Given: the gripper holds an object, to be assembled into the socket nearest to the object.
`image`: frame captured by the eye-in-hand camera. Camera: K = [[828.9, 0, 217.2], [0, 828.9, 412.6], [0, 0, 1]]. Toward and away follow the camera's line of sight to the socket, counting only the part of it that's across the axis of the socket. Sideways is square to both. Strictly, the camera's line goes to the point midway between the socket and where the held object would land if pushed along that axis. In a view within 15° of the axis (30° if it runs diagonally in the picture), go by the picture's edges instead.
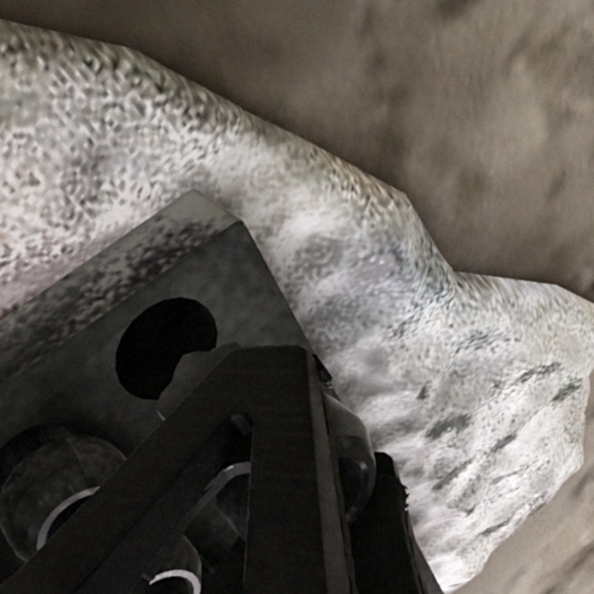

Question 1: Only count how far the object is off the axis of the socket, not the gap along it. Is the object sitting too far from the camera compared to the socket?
No
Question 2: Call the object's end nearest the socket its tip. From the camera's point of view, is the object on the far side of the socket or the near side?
The near side
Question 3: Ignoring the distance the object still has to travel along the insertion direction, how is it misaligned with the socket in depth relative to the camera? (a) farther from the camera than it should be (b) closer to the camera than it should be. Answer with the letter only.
b
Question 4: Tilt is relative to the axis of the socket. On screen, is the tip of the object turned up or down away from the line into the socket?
down
